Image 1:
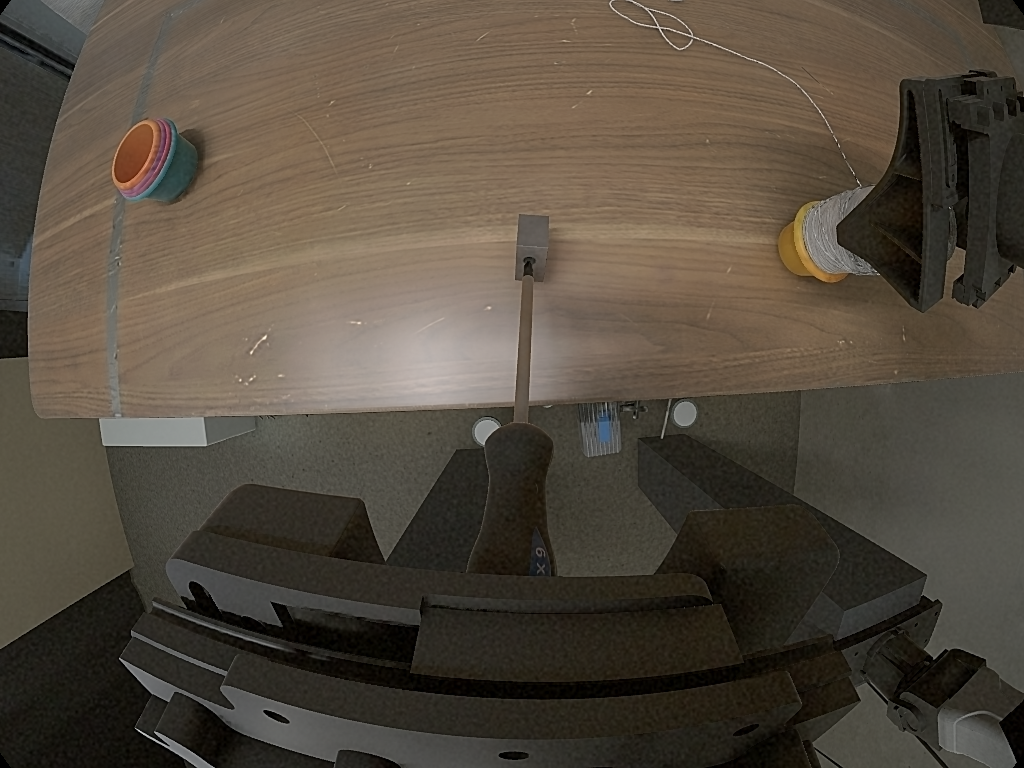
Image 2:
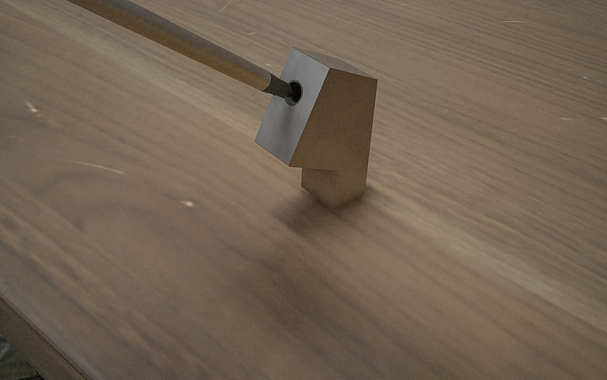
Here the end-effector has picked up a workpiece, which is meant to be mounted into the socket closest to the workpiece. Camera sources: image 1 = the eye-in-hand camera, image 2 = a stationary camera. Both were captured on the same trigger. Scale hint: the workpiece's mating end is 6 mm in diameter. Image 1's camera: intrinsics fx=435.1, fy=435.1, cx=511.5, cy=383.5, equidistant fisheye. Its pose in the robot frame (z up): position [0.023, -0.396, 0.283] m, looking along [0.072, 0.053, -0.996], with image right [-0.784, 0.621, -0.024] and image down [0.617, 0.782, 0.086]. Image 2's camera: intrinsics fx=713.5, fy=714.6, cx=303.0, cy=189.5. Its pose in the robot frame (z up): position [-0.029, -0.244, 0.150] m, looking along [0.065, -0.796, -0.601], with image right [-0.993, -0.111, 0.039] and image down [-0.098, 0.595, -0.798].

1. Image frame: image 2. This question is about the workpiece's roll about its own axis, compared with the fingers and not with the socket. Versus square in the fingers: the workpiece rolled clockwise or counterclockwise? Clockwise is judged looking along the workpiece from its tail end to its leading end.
Counterclockwise
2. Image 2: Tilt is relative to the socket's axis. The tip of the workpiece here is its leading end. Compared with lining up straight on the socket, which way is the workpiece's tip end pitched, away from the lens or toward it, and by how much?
Away from the lens, 2.7°
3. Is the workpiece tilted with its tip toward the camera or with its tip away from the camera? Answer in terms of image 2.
It's tilted 2.7° with its tip away from the camera.
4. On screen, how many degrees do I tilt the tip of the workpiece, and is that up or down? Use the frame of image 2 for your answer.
9.4°, up
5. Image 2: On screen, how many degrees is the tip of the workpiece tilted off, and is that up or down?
9.4°, down
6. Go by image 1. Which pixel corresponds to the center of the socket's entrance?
(529, 260)
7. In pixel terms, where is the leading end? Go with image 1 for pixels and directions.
(528, 261)
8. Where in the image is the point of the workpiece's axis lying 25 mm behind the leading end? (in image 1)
(527, 294)
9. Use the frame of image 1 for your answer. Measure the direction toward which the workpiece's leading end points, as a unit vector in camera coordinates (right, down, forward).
[0.06, -0.85, 0.53]
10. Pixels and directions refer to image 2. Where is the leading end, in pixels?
(291, 94)
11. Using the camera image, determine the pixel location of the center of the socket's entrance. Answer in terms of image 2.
(293, 92)
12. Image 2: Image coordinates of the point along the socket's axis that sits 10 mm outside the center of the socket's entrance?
(270, 88)
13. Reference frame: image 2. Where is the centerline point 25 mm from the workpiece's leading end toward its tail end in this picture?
(237, 68)
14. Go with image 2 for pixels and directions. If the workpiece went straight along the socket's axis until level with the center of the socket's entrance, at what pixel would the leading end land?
(291, 94)
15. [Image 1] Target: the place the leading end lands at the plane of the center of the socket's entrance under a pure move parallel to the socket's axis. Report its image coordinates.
(528, 261)
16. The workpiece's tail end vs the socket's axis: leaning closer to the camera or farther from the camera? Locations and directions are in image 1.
Closer
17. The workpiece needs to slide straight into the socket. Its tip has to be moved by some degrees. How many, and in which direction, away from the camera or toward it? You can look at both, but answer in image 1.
9.8 degrees, toward the camera.
